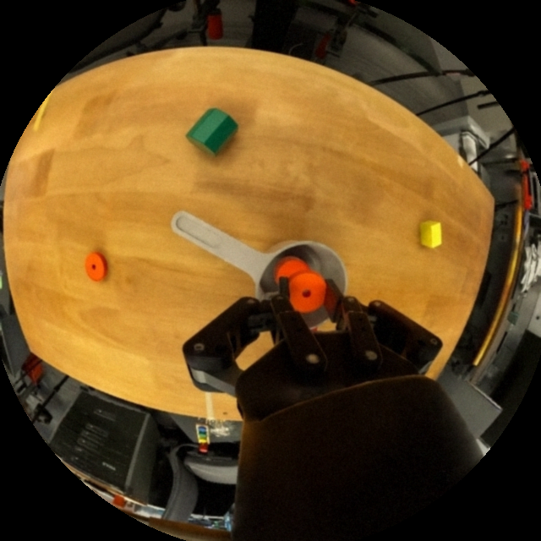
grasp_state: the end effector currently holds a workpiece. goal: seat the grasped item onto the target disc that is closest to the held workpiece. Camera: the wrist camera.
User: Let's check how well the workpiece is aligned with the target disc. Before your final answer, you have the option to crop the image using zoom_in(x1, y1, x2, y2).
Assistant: zoom_in(240, 230, 340, 330)
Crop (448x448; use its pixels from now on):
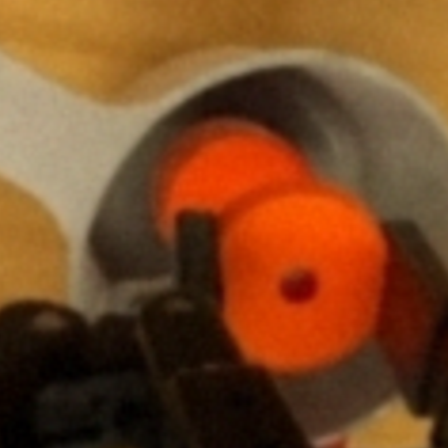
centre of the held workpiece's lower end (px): (290, 265)
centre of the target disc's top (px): (243, 213)
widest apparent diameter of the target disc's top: 161 px
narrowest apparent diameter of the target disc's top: 146 px
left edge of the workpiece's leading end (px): (195, 263)
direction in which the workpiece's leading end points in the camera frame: [0.02, -0.36, 0.93]
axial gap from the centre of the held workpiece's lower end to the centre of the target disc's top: 0.0341 m
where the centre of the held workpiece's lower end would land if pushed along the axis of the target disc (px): (245, 213)
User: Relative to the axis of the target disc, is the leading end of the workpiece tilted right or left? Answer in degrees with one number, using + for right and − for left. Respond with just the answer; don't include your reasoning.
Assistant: 10
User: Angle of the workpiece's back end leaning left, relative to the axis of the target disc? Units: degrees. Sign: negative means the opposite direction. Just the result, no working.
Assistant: 10
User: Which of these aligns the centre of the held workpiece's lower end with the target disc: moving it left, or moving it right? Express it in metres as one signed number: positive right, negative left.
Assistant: -0.0004
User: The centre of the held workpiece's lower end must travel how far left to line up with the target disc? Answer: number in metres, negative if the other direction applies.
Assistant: 0.0004
